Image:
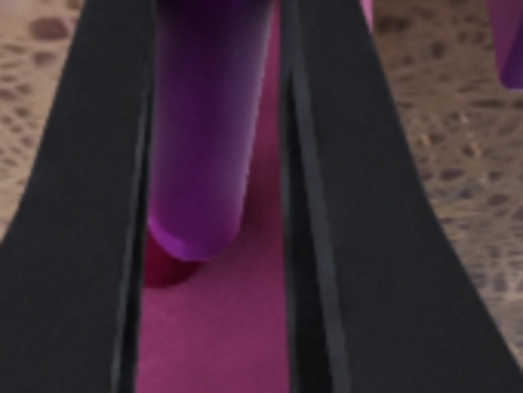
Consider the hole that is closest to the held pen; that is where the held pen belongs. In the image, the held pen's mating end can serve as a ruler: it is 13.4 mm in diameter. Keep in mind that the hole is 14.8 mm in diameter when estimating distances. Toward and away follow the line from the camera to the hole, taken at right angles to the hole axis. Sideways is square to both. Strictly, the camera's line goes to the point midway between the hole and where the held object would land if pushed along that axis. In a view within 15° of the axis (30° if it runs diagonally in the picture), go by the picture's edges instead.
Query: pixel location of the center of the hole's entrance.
x=161, y=240
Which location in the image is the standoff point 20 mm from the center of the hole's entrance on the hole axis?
x=136, y=180
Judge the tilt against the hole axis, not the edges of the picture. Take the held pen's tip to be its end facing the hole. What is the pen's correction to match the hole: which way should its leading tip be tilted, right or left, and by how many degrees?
Right, 9 degrees
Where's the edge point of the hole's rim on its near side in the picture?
x=177, y=284
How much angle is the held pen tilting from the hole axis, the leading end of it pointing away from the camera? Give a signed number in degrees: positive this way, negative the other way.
4
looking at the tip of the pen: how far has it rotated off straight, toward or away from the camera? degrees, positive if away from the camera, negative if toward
+4°
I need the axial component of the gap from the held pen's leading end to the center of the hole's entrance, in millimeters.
2 mm
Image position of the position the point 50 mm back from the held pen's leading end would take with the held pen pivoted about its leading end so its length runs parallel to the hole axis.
x=129, y=42
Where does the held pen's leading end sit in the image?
x=193, y=225
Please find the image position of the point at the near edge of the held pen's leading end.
x=207, y=262
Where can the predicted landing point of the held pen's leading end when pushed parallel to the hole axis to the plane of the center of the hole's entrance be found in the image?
x=195, y=231
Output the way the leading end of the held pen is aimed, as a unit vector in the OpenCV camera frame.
[-0.10, 0.56, 0.82]
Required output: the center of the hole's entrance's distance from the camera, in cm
18.4 cm
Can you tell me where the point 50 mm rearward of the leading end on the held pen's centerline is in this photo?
x=208, y=44
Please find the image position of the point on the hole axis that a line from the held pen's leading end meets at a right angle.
x=159, y=234
